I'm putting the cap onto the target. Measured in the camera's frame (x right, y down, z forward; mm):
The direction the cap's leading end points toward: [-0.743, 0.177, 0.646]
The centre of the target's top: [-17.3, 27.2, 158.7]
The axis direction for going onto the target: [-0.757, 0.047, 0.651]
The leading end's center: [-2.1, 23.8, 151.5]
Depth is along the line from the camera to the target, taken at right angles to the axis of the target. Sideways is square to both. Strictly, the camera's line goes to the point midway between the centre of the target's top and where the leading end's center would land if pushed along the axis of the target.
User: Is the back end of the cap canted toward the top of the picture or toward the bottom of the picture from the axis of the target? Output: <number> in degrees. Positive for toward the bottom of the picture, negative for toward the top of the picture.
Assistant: -7
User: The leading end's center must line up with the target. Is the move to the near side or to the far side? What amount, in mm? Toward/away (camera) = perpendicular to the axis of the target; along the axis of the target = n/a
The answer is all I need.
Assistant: Near side, 4 mm
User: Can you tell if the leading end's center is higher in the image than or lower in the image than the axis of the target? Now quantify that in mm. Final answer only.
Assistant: Higher, 3 mm
